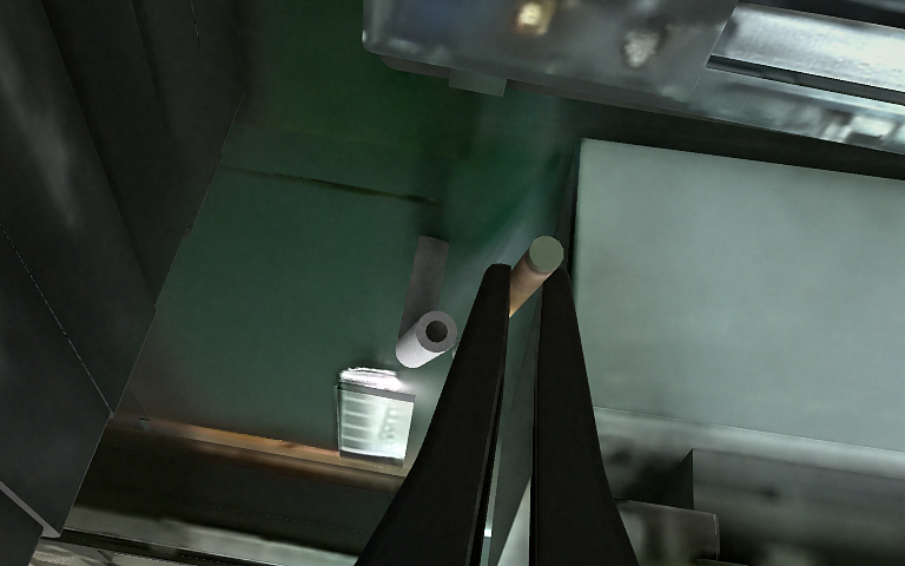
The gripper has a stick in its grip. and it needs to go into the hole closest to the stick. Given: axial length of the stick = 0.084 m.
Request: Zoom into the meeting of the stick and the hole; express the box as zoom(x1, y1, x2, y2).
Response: zoom(390, 310, 510, 430)
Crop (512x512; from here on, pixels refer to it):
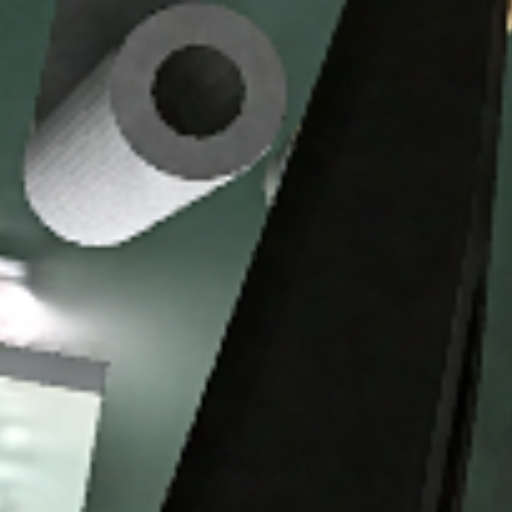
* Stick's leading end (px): (305, 183)
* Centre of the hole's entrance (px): (198, 91)
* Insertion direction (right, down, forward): [-0.17, 0.18, 0.97]
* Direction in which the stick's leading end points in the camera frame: [-0.12, 0.25, 0.96]
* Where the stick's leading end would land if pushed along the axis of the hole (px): (267, 203)

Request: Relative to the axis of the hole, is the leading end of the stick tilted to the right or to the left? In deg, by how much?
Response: Unclear from this view: probably between 36 deg left and 39 deg right. A closer look or another angle would help.

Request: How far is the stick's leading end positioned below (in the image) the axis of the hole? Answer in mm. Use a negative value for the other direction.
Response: 7

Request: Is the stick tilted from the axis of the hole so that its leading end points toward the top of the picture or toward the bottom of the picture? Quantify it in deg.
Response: Hard to tell from this view: somewhere between 9 deg up and 66 deg down. I'd look again from closer, or from another side.
